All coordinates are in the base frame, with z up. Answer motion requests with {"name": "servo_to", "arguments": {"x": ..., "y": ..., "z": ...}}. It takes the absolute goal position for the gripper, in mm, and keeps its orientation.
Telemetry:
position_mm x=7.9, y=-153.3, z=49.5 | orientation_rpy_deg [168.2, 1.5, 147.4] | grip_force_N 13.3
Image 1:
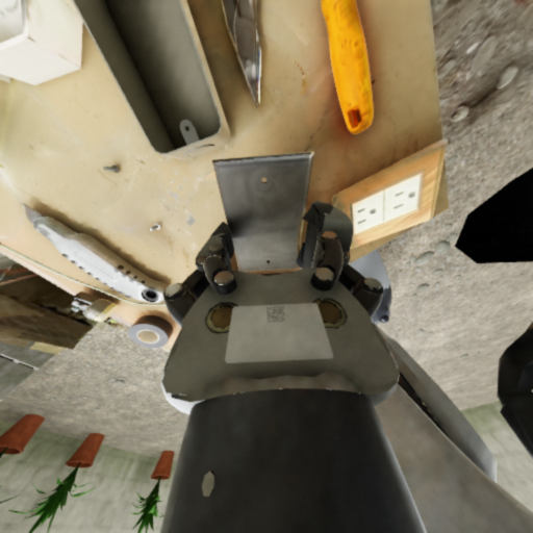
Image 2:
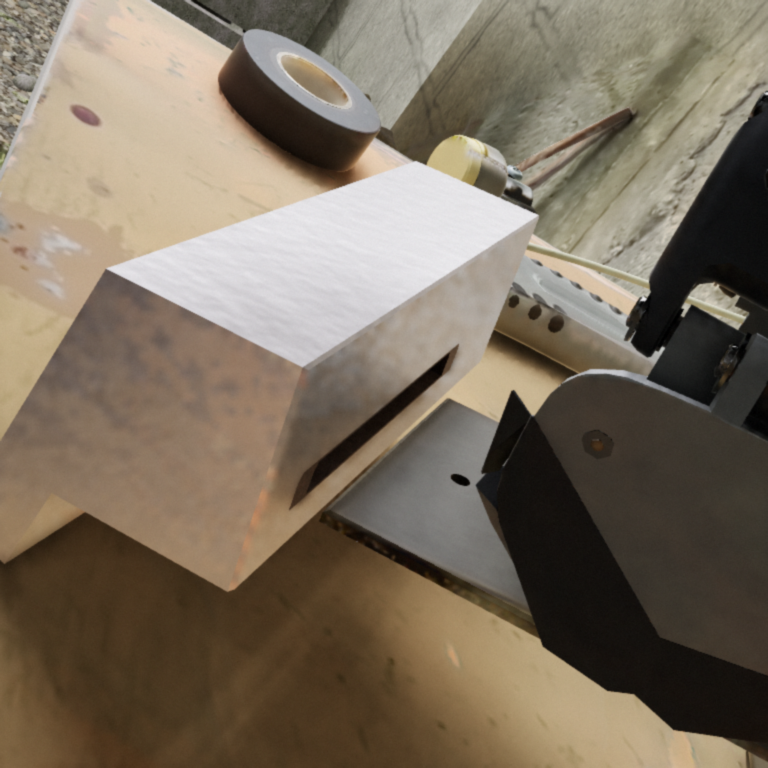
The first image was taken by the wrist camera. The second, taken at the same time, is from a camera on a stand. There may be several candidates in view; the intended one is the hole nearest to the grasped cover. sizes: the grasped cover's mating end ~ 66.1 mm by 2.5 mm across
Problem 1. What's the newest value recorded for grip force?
13.3 N

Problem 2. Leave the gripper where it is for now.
{"name": "servo_to", "arguments": {"x": 7.9, "y": -153.3, "z": 49.5}}
